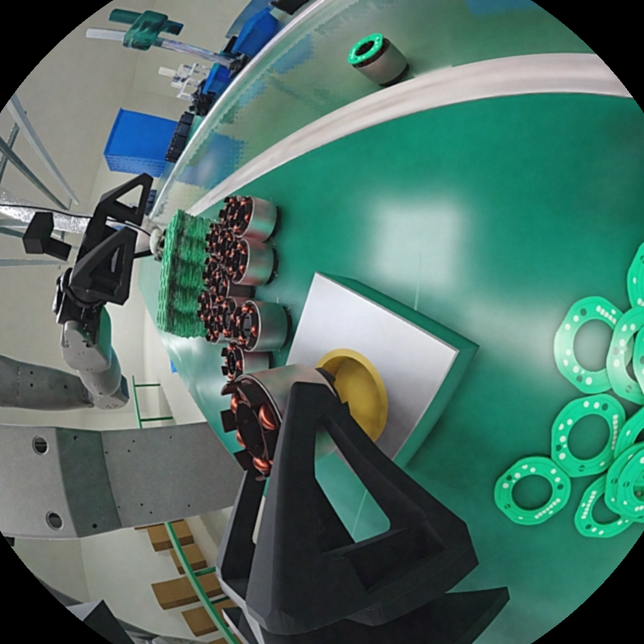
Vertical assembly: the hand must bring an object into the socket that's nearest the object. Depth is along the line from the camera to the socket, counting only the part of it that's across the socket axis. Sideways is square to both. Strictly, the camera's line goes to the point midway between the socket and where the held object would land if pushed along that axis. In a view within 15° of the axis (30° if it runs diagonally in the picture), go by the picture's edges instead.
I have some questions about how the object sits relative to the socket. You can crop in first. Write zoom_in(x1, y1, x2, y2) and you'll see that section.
zoom_in(210, 280, 430, 500)
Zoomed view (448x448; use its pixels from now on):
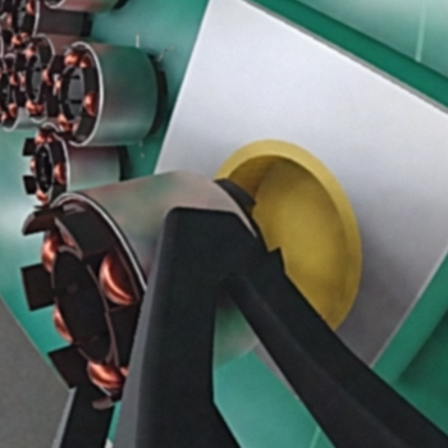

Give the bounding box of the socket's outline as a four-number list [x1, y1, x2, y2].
[212, 154, 347, 332]

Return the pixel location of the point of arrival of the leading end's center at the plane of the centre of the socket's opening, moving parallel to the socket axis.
[280, 243]

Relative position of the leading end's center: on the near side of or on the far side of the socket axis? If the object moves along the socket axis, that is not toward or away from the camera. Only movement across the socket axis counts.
near side

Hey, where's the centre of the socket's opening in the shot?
[272, 245]

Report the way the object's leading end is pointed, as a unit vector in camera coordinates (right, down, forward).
[0.73, -0.07, 0.68]

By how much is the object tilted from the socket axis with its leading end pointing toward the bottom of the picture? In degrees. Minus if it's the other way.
-6

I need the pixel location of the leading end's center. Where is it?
[219, 258]

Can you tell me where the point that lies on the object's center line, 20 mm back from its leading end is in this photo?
[150, 283]
